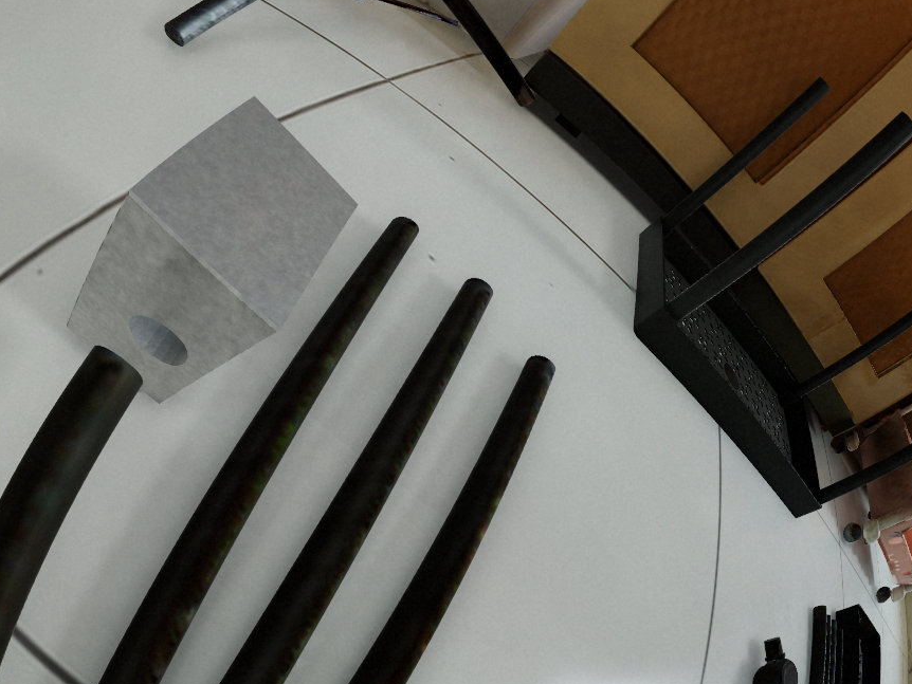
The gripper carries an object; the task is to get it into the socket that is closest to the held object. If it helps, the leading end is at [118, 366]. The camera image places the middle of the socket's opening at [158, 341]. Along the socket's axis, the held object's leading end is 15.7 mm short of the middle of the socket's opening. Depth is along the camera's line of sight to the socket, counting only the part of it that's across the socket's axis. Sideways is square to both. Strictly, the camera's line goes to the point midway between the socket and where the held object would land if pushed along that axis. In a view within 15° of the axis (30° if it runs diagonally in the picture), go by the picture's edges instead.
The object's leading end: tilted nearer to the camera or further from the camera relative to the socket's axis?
nearer
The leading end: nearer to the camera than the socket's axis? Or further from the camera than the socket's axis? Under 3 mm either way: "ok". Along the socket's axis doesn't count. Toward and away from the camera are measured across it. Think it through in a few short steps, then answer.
Leading end at [118, 366], socket at [158, 341]
Gap along the axis ≈ 15.7 mm
Pushed straight in, it lands at [148, 325]
Its miss has a component of 6.0 px nearer to the camera
Scale that way ≈ 1.43 px/mm
Offset = 6.0 / 1.43 = 4.2 mm
Answer: nearer
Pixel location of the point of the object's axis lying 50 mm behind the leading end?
[26, 522]
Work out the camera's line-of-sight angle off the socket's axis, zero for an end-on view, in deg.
65 deg
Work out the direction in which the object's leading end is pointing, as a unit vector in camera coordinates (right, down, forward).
[0.29, -0.75, 0.60]
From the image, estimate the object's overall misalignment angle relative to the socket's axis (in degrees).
5 deg
